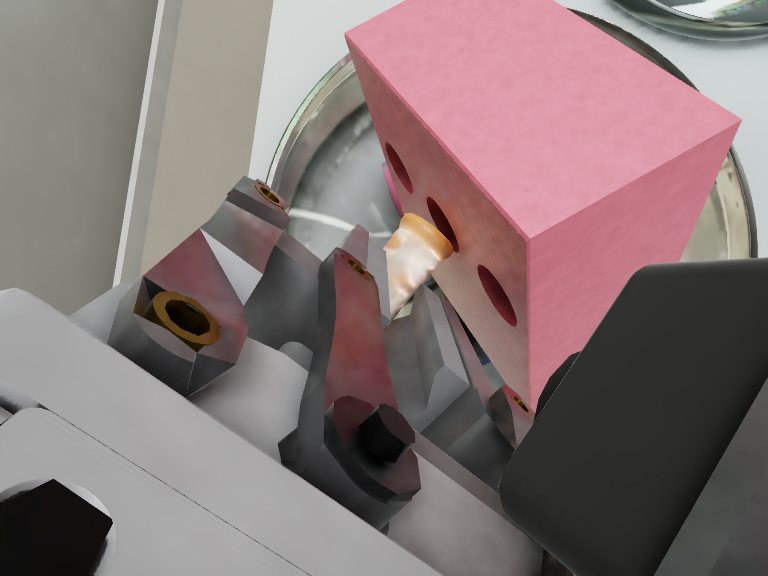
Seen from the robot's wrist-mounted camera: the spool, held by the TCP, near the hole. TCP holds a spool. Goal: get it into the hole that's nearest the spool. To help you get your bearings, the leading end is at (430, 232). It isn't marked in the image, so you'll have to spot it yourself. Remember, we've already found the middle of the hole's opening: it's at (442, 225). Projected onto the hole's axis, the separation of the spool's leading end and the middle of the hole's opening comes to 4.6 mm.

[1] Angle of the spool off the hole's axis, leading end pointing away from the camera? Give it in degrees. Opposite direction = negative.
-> 4
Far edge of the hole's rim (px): (437, 228)
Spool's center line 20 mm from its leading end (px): (390, 280)
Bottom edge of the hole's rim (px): (457, 252)
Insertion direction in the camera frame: [0.87, -0.49, 0.04]
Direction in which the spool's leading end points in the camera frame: [0.63, -0.77, 0.08]
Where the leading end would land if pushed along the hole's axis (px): (442, 225)
